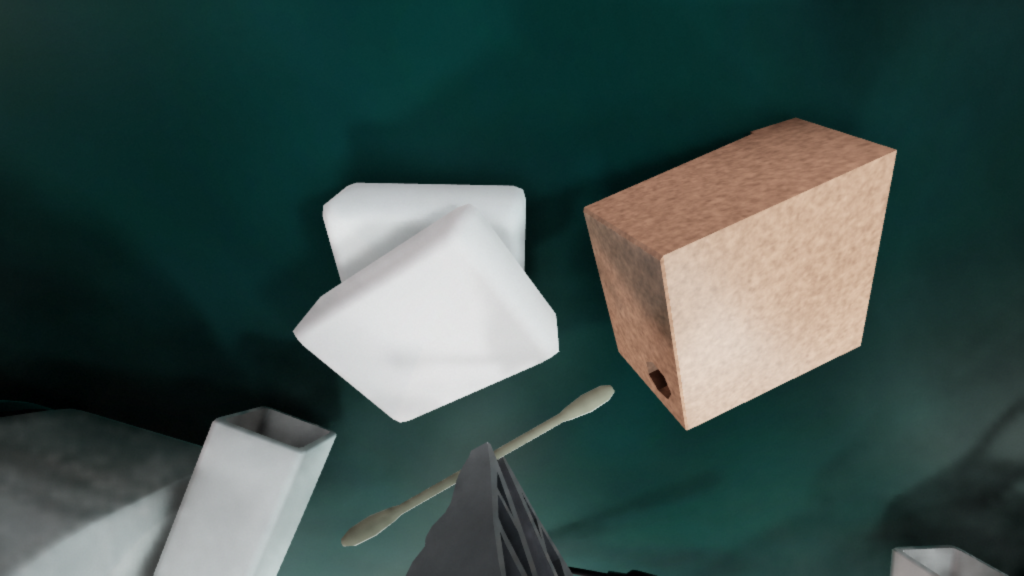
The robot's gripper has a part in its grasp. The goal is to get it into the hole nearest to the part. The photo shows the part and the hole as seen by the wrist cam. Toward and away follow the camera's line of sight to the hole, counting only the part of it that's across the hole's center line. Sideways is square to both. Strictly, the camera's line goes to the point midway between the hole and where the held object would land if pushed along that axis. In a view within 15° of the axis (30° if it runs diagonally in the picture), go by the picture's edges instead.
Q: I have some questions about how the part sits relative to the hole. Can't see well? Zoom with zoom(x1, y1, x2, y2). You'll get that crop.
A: zoom(470, 280, 700, 510)
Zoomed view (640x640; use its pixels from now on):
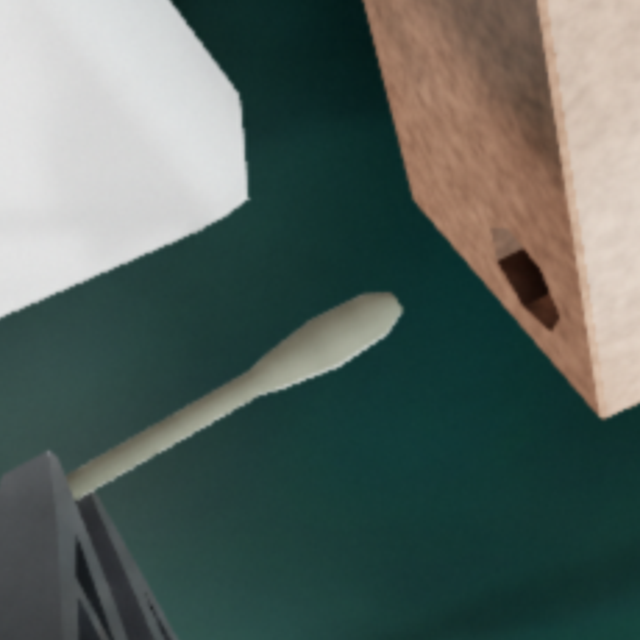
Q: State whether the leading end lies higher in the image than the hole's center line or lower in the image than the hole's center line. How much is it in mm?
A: 3 mm higher
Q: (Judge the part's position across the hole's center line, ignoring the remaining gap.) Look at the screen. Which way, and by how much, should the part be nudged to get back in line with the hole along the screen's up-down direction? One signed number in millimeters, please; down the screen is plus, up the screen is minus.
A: +3 mm
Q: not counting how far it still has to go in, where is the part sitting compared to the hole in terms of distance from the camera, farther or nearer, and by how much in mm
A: nearer, 3 mm
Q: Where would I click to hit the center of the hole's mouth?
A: (523,277)
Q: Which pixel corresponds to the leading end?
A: (396,301)
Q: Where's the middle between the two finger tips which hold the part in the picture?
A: (48,480)
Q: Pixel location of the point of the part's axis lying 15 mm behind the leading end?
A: (245,387)
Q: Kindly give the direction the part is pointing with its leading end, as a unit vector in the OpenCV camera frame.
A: [0.88, -0.47, 0.08]
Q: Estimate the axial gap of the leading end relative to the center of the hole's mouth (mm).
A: 12
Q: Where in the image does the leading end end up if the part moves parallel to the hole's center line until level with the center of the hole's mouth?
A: (515,245)
